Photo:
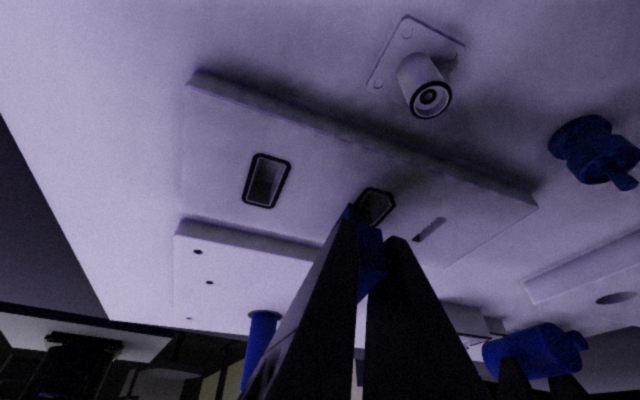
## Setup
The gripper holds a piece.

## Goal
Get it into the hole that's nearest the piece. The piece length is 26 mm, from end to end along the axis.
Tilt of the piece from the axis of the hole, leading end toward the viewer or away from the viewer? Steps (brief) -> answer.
Leading end at [348, 221]
10 mm back along its center line: [349, 243]
If it were straight, that would be at [350, 245]
The difference has a component of 2.1 px toward the viewer
At about 1.63 px/mm, that's 2.1 / 1.63 = 1.3 mm
Its back end leans asin(1.3 / 10) = 7° that way, so its leading end points away from the viewer
Answer: away
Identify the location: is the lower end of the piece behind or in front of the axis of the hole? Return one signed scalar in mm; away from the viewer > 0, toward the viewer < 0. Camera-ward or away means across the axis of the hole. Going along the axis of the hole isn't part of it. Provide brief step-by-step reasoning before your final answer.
Leading end at [348, 221], hole at [368, 212]
Gap along the axis ≈ 1.3 mm
Pushed straight in, it lands at [348, 219]
Its miss has a component of 4.7 px away from the viewer
Scale that way ≈ 1.73 px/mm
Offset = 4.7 / 1.73 = 2.7 mm
Answer: 2.7
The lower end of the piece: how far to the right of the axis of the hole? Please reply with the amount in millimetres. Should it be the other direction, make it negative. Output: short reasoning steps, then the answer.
Leading end at [348, 221], hole at [368, 212]
Gap along the axis ≈ 1.3 mm
Pushed straight in, it lands at [348, 219]
Its miss has a component of 20.9 px to the left
Scale that way ≈ 2.82 px/mm
Offset = 20.9 / 2.82 = 7.4 mm
Answer: -7.4
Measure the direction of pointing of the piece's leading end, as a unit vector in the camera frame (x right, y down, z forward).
[0.06, -0.66, 0.75]
